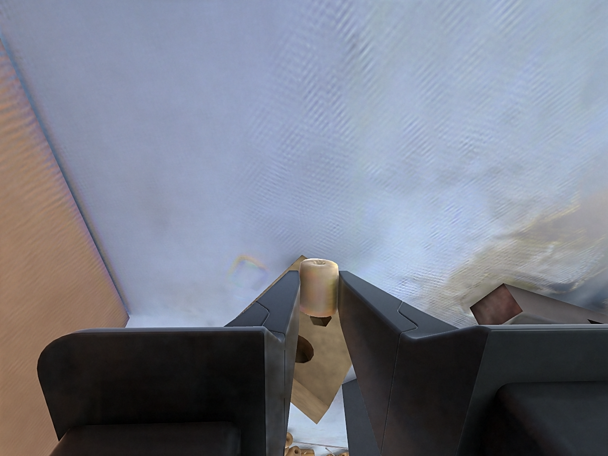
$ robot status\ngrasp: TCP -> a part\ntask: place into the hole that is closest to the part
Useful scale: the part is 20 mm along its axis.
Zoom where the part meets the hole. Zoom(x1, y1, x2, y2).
zoom(190, 230, 360, 400)
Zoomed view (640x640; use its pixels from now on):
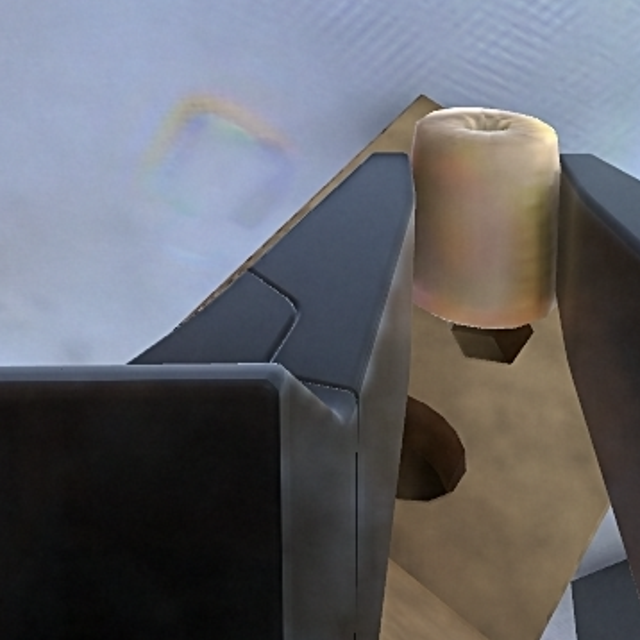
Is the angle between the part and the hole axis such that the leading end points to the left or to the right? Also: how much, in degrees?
16° right
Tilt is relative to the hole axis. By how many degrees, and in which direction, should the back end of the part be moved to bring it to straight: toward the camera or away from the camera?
22°, toward the camera
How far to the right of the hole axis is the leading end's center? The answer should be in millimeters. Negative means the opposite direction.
2.4
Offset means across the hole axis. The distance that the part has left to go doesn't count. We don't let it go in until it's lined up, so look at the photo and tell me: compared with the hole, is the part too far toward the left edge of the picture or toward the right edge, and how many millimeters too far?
Toward the right edge, 2.4 mm
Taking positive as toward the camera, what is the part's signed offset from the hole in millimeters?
-1.0 mm
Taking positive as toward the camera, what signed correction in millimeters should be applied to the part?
+1.0 mm
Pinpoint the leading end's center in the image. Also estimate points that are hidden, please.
[478, 297]
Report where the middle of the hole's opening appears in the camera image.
[400, 443]
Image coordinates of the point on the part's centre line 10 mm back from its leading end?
[482, 211]
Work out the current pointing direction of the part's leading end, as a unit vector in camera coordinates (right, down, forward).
[-0.03, 0.97, 0.26]
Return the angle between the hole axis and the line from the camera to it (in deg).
28
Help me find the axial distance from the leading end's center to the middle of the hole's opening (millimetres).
33.1
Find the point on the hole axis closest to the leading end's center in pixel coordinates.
[454, 295]
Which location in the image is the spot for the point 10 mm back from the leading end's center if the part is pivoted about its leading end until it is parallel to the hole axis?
[500, 241]
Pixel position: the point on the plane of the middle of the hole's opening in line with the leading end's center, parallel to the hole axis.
[419, 444]
